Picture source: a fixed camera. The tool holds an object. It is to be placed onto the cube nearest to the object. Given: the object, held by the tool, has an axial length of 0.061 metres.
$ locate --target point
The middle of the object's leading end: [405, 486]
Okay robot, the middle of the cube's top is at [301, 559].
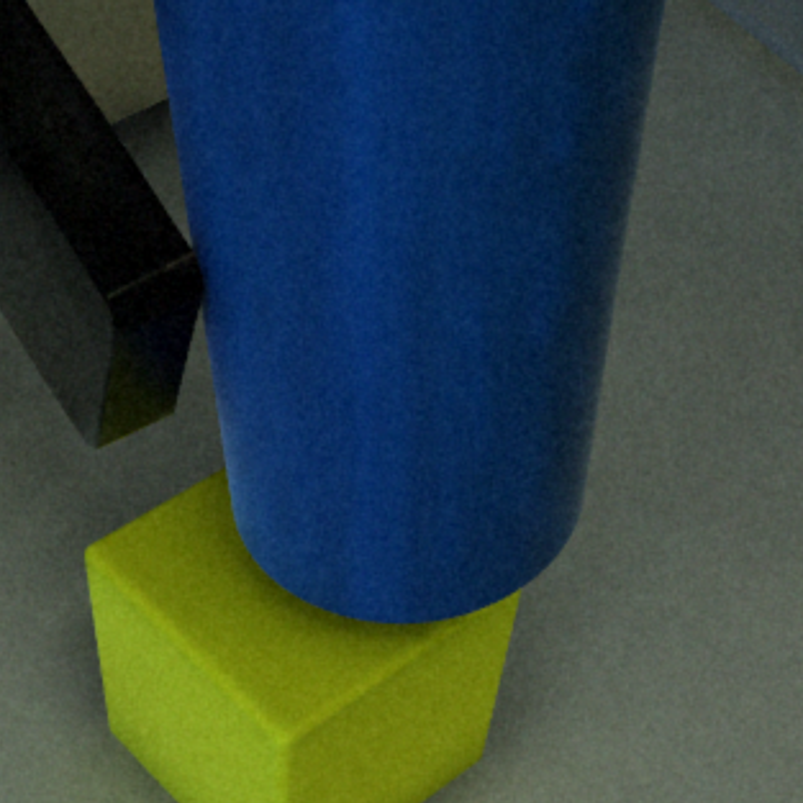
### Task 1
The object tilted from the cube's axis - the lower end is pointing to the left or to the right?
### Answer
Right
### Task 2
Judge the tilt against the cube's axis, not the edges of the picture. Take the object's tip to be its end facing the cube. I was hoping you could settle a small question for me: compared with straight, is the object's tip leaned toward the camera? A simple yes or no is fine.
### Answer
No
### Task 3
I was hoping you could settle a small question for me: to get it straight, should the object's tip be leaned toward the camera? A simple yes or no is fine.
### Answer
Yes
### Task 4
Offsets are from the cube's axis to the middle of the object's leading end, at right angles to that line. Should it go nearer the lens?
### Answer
Yes
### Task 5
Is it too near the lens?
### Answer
No
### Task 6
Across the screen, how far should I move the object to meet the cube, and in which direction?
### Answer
8.4 mm to the left
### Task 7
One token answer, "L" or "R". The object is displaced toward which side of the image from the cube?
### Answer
R
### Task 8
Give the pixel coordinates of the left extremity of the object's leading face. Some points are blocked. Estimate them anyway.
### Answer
[233, 486]
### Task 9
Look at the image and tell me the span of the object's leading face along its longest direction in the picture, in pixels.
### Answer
352
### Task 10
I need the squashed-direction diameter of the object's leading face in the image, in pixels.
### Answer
263
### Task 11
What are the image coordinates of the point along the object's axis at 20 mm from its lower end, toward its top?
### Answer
[402, 302]
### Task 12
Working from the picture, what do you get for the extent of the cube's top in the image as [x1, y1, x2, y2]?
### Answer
[76, 406, 532, 745]
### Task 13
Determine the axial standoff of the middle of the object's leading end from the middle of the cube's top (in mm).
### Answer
4.9
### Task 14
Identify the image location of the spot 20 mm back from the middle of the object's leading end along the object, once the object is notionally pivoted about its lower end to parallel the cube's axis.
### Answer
[431, 290]
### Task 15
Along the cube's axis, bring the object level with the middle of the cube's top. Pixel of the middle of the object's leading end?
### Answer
[400, 526]
